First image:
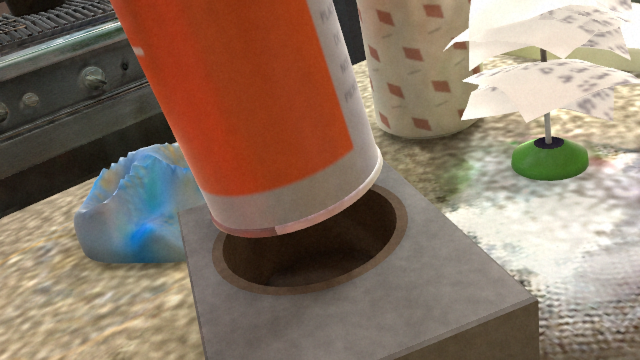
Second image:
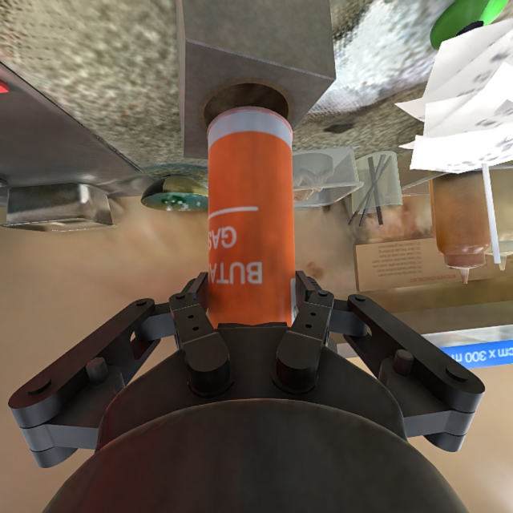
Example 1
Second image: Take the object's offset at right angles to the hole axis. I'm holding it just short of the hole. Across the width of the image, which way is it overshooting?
To the right.
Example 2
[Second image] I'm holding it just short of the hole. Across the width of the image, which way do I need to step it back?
To the left.
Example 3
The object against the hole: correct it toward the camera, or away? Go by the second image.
away
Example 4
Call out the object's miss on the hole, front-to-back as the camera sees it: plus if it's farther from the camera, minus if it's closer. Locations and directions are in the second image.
-2.8 mm
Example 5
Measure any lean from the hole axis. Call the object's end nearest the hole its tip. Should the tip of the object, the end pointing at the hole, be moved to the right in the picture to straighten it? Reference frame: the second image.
No
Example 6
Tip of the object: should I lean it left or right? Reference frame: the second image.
Left.
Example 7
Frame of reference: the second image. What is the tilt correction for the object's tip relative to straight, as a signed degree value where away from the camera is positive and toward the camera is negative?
-5°
